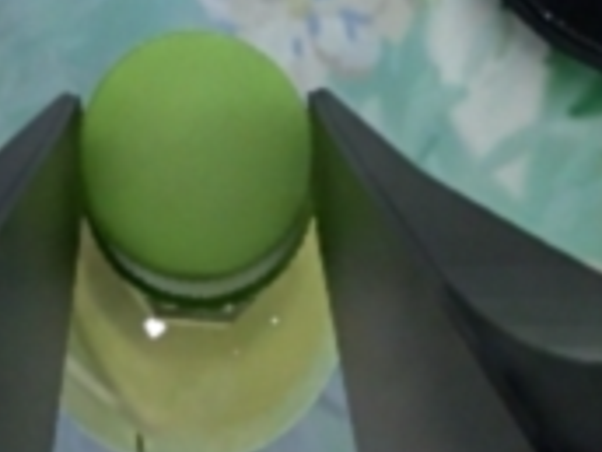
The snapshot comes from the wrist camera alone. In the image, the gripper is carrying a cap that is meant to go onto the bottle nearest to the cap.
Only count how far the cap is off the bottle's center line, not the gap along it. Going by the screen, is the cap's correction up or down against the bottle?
The correction is down on the screen.
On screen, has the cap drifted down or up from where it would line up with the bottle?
Up
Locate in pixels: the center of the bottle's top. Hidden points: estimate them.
(199, 221)
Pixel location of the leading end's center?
(197, 175)
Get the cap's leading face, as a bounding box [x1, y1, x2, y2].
[80, 55, 317, 311]
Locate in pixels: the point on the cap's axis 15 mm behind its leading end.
(196, 154)
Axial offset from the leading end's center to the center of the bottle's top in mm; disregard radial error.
Hard to tell when looking along the axis: roughly 2 to 19 mm. A side view would settle it.
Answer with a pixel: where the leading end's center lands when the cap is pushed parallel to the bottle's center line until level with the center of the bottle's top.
(194, 184)
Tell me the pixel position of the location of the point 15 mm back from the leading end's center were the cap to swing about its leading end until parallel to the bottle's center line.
(205, 156)
